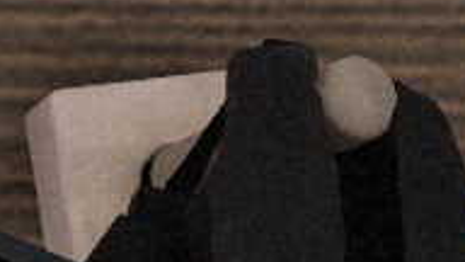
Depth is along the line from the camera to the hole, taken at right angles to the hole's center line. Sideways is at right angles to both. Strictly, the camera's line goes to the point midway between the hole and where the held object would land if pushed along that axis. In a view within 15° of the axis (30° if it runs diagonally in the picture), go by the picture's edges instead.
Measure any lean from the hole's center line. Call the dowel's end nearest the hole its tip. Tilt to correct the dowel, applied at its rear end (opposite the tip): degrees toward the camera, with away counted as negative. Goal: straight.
4.5°

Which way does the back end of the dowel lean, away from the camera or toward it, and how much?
Away from the camera, 4.5 degrees.

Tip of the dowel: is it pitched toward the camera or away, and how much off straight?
Toward, 4.5°
